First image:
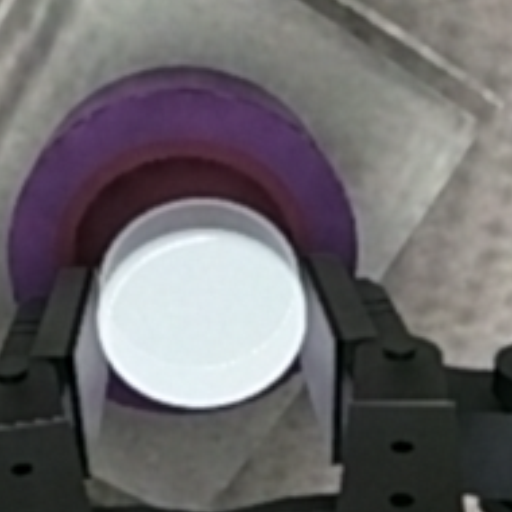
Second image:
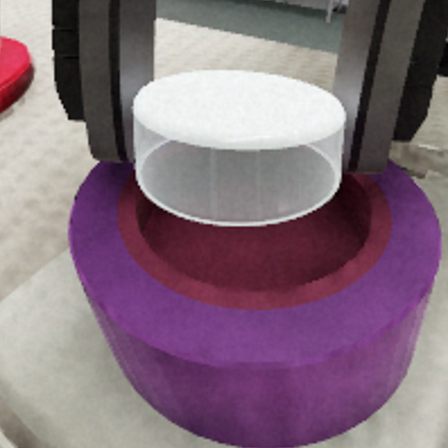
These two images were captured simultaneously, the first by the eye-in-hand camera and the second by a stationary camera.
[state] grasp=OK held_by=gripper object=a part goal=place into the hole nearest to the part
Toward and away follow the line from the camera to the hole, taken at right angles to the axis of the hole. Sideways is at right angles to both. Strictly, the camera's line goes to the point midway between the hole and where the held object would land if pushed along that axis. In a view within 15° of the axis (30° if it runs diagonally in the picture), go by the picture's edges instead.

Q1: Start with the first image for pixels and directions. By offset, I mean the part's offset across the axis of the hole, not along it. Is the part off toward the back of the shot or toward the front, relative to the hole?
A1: Toward the back

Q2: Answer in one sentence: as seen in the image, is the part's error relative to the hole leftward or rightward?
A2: Its error is rightward.

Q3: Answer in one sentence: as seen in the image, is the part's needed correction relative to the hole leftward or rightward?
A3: Its needed correction is leftward.

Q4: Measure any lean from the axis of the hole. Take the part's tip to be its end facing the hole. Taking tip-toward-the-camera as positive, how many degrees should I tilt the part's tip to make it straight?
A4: -6 degrees

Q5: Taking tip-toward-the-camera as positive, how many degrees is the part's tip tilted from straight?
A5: 6 degrees
